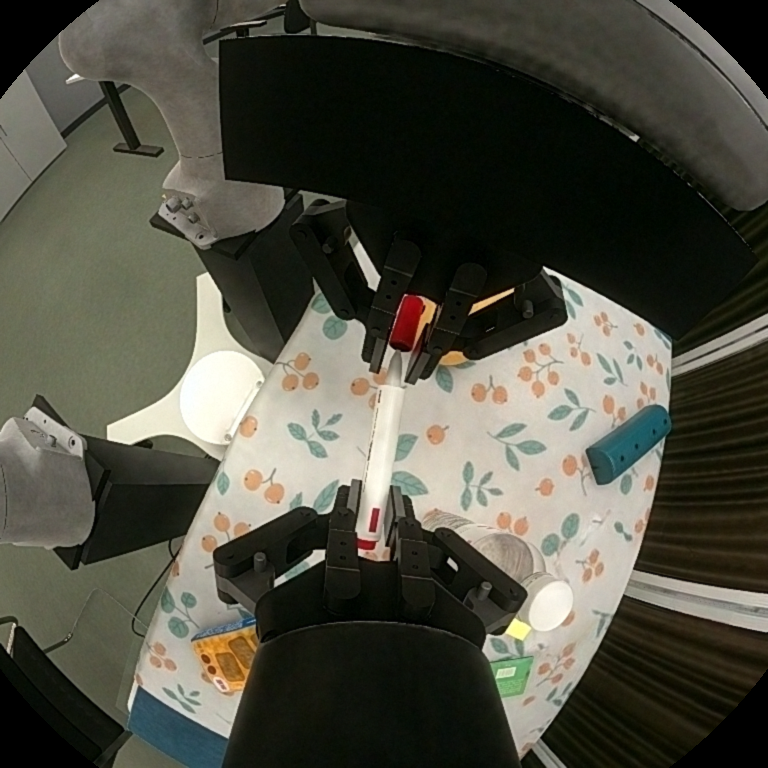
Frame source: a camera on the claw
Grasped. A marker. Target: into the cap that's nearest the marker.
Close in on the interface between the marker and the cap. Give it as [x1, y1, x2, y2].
[340, 320, 440, 420]
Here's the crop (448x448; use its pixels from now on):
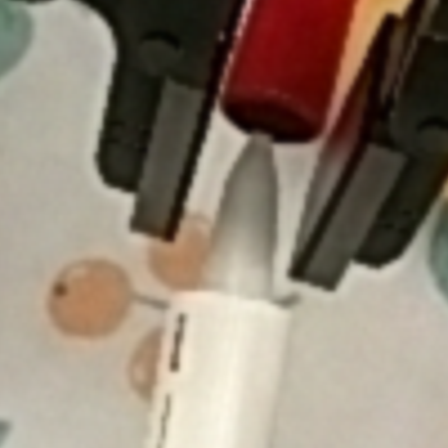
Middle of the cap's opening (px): (269, 122)
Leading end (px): (260, 135)
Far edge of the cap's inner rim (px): (264, 140)
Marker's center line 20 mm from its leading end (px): (239, 266)
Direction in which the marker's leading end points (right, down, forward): [0.16, -0.96, 0.22]
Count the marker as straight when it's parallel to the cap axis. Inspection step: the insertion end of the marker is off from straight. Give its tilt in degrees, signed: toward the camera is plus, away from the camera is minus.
3.7°
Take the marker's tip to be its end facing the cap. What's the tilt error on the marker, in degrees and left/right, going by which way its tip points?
6.4° left
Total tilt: 7.4 degrees
